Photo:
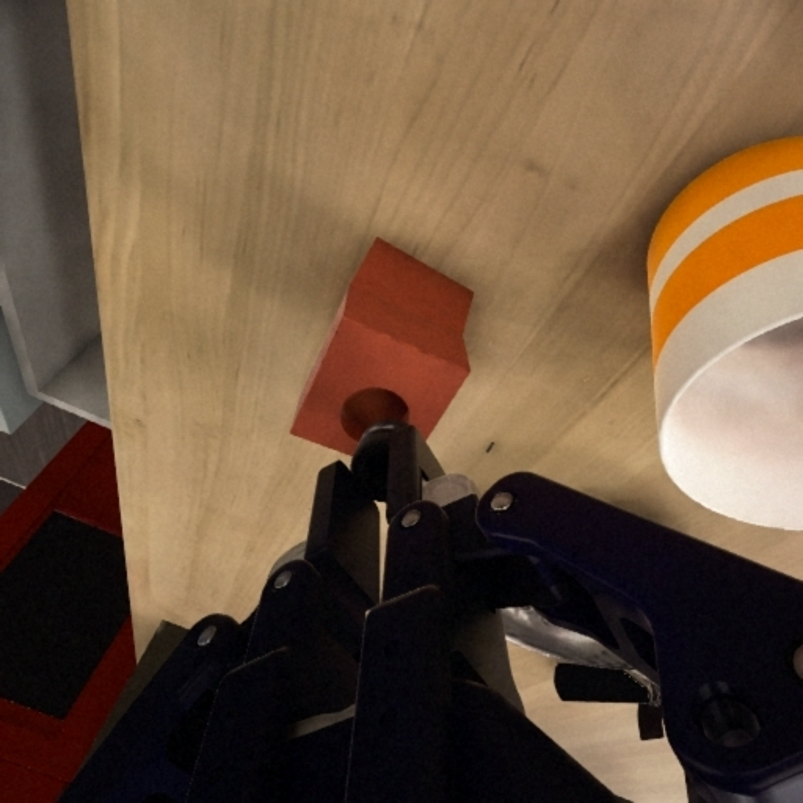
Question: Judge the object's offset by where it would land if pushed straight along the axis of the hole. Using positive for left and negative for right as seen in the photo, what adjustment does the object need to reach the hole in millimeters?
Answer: +5.6 mm

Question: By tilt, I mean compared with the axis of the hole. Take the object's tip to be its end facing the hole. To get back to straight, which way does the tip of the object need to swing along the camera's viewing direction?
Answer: Toward the camera

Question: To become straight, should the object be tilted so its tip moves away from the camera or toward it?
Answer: It should be tilted so its tip moves toward the camera.

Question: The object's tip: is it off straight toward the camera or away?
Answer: Away, by 14°.

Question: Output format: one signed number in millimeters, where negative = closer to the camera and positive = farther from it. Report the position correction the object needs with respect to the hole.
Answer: -2.1

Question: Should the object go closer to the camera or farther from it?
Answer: Closer

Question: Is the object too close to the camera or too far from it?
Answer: Too far

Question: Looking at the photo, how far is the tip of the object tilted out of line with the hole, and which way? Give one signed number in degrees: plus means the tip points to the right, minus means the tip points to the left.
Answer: 6°

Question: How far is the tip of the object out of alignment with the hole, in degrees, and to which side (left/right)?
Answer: 6 degrees, right

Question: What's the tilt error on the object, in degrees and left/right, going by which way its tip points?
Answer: 6° right
